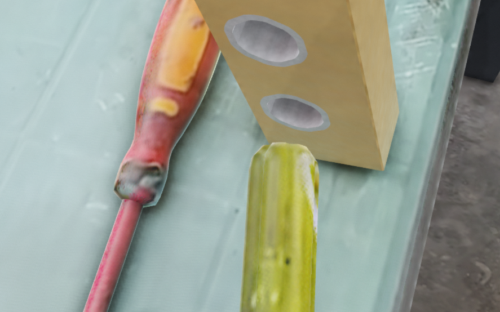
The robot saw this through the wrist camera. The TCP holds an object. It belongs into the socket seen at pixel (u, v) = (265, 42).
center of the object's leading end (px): (284, 149)
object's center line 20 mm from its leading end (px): (281, 220)
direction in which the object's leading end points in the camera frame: [0.04, -0.96, 0.28]
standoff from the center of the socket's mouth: 37.1 mm
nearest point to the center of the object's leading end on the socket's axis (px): (227, 145)

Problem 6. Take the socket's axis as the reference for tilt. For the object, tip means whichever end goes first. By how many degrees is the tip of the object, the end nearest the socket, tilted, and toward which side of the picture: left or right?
15° to the left

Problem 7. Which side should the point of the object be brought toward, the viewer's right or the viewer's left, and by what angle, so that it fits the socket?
The viewer's right, 15°

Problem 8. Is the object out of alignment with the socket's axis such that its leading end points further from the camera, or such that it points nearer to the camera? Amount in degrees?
5 deg nearer

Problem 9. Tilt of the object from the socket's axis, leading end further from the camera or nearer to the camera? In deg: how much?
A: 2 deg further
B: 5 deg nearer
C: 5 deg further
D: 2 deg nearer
B

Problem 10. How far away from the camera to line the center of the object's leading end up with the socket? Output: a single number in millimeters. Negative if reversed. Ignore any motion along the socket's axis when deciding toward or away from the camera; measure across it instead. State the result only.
11.8

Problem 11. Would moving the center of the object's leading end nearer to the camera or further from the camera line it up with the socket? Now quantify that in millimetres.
11.8 mm further
